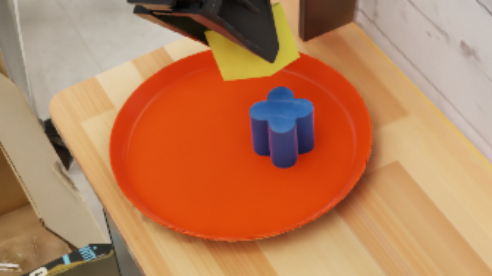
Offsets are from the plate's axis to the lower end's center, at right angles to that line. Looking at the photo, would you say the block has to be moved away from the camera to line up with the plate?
No

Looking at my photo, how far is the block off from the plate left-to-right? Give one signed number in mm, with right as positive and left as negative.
+21.1 mm

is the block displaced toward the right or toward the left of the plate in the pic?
toward the right

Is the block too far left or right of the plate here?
right

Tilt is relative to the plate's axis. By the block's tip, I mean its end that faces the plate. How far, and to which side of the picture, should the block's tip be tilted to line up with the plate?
14° to the left

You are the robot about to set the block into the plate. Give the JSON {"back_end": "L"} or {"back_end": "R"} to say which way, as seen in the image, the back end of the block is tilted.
{"back_end": "L"}

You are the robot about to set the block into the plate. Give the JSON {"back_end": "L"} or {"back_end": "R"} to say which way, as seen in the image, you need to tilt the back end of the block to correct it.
{"back_end": "R"}

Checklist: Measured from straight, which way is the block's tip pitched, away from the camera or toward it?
The tip is pitched 24° toward the camera.

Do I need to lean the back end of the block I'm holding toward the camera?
Yes.

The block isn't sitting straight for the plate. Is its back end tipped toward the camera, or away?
Away
